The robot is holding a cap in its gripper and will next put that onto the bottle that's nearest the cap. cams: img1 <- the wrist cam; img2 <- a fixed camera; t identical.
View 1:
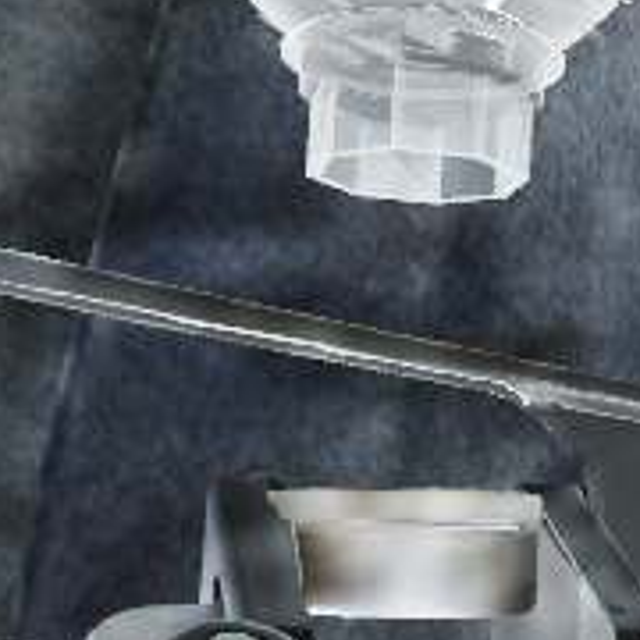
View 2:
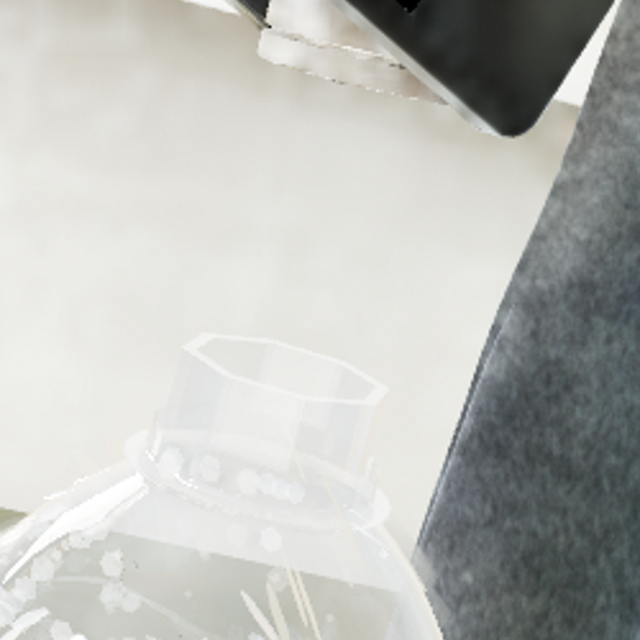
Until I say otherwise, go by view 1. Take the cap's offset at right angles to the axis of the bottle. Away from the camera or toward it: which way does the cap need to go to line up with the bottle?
toward
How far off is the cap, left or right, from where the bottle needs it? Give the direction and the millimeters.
0.7 mm right
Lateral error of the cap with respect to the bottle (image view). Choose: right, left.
Right
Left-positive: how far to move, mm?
0.7 mm
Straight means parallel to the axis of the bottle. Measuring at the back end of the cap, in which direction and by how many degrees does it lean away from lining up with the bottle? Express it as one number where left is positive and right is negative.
-4°
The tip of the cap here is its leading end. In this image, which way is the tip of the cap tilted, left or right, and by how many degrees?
Left, 4 degrees
